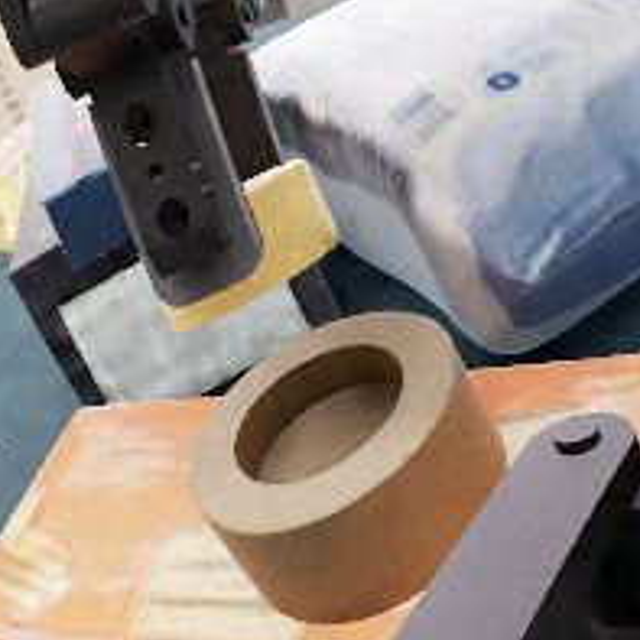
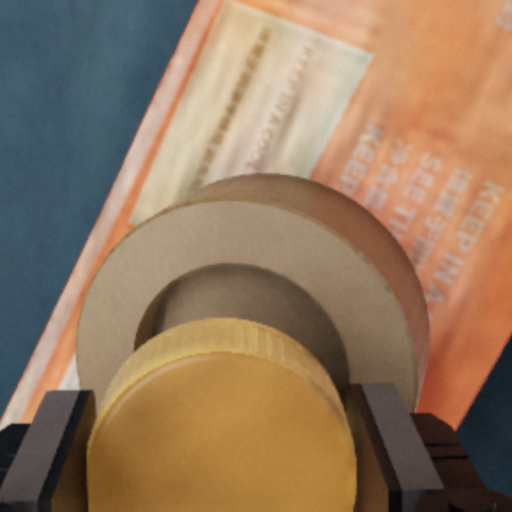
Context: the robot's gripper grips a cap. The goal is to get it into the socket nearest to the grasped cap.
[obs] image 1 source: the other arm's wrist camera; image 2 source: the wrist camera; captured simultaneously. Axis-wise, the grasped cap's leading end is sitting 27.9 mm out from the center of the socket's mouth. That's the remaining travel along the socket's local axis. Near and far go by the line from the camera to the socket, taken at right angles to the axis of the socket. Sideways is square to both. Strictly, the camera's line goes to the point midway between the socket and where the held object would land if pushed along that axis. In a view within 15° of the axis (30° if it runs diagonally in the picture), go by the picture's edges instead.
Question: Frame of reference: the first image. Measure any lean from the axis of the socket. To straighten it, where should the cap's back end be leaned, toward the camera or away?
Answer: It should be leaned toward the camera.
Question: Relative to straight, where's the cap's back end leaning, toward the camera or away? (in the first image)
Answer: It's leaning away from the camera.
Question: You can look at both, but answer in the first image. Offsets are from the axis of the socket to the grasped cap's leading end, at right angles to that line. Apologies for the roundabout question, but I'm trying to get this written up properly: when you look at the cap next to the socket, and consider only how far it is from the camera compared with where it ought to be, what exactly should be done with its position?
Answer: Move it closer to the camera
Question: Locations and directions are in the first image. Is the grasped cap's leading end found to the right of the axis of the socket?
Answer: Yes
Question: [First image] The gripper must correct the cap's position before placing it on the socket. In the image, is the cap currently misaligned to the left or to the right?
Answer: To the right
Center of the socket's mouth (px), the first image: (316, 410)
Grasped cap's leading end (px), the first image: (256, 282)
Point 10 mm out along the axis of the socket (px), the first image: (294, 371)
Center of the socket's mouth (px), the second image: (238, 371)
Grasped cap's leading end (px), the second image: (222, 438)
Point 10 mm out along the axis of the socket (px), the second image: (223, 391)
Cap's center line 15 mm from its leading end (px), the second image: (221, 477)
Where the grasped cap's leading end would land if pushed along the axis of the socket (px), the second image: (264, 375)
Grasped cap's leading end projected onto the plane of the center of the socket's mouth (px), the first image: (317, 396)
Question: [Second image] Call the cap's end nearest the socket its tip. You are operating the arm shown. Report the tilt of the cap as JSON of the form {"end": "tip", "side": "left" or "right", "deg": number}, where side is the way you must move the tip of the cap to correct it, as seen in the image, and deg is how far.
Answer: {"end": "tip", "side": "right", "deg": 15.7}
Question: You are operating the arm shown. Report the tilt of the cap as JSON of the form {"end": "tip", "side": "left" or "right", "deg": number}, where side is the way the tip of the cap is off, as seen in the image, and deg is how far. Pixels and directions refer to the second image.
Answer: {"end": "tip", "side": "left", "deg": 15.7}
